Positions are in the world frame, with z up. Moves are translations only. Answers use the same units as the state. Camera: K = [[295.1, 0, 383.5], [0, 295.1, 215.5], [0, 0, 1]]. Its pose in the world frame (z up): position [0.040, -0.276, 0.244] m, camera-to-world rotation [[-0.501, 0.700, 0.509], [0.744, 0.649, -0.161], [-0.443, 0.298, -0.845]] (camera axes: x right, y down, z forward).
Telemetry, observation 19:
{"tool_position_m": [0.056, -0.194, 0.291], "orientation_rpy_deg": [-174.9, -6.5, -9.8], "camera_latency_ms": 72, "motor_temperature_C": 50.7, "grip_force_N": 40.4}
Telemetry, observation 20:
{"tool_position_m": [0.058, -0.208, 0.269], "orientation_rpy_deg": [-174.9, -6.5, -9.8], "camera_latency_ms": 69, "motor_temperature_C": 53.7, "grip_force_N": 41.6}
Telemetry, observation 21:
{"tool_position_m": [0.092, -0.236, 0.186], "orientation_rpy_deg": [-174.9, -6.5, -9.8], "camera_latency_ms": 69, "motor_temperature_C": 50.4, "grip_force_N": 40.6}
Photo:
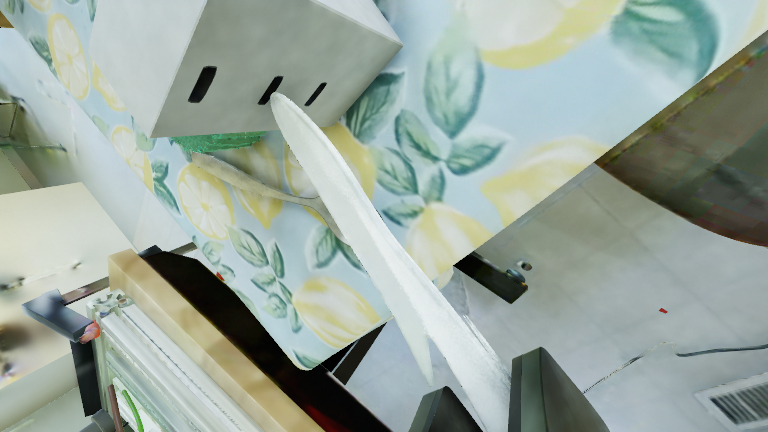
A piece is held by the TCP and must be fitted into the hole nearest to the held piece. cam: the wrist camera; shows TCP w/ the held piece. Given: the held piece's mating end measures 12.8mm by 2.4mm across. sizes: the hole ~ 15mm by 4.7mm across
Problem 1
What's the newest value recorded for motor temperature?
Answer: 50.4 C
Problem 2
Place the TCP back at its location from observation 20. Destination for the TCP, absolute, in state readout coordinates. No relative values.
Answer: [0.058, -0.208, 0.269]
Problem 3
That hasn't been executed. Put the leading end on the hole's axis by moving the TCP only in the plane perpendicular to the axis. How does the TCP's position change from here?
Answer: [0.003, -0.001, -0.004]
